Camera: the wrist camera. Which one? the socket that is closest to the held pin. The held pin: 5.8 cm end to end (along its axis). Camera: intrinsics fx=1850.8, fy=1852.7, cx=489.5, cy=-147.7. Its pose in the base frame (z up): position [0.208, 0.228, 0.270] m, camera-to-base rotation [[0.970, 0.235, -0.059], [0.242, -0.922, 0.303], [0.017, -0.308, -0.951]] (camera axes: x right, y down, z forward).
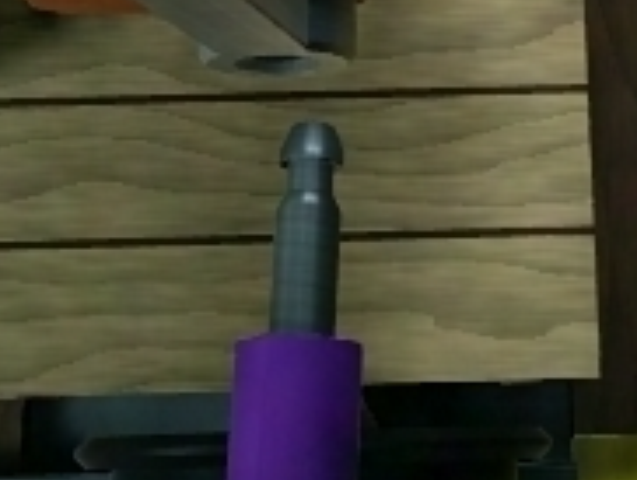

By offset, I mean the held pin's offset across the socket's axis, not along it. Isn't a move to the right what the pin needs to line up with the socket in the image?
No
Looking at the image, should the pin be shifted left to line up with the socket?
Yes
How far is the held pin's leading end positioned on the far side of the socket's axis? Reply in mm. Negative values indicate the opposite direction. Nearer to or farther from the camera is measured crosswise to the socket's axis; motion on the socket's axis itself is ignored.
-2
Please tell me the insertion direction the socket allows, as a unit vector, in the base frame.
[-0.27, 0.96, 0.02]
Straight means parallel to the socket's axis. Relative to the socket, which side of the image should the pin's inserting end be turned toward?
Left
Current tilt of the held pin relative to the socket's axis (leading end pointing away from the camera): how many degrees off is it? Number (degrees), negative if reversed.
6
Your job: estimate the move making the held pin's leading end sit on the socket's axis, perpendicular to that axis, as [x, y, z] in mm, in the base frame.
[-3.4, -0.9, -1.4]
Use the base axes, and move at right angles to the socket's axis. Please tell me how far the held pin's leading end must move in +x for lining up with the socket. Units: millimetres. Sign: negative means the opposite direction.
-3
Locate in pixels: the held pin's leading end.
[313, 127]
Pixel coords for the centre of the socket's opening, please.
[277, 63]
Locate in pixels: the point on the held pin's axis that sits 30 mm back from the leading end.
[293, 464]
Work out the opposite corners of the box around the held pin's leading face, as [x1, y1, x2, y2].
[285, 119, 341, 134]
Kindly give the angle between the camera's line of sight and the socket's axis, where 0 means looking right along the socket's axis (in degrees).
79 degrees
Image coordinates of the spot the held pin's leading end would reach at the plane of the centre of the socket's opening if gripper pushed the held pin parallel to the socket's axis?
[313, 59]
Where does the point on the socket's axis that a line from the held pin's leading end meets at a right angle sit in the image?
[277, 130]
